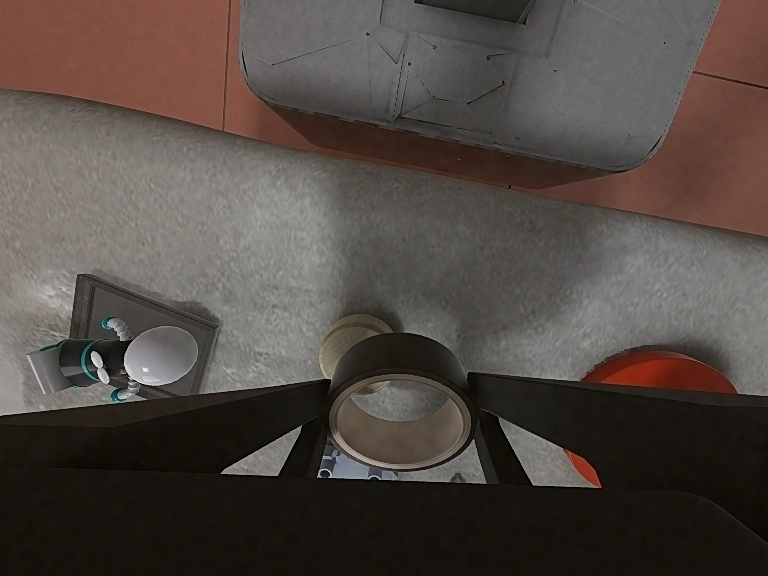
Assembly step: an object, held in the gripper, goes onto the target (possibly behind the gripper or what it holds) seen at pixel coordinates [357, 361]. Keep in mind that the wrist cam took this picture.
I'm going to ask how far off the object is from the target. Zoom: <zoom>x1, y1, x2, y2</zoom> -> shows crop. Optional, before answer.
<zoom>270, 260, 520, 510</zoom>
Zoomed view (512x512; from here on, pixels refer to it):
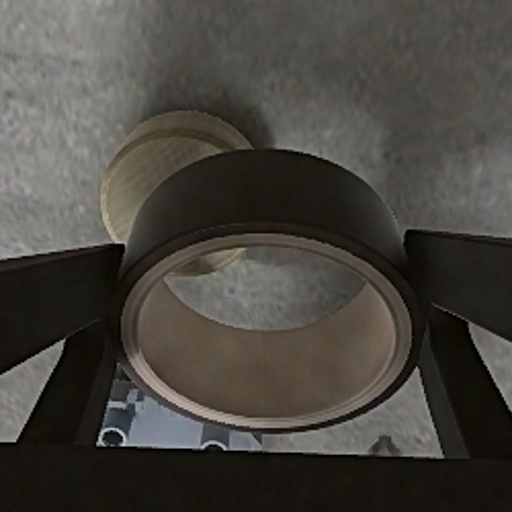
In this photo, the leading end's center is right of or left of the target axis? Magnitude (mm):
right, 16.8 mm
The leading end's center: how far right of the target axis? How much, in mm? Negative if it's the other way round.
16.8
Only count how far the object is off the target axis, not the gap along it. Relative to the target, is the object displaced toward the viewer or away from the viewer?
Away from the viewer
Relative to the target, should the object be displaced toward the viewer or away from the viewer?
Toward the viewer
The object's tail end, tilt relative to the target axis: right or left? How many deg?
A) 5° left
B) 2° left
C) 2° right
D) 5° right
C
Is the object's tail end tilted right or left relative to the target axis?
right
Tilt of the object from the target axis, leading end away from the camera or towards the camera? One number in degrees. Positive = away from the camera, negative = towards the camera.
-13
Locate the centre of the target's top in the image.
(180, 207)
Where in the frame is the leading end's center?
(264, 257)
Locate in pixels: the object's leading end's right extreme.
(397, 272)
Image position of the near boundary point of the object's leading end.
(285, 147)
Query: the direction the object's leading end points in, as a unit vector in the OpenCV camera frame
[0.05, -0.45, 0.89]
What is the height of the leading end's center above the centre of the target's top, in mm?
8.4 mm
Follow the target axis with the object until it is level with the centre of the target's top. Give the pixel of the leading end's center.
(263, 231)
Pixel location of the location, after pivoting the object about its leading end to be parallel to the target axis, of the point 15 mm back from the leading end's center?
(264, 314)
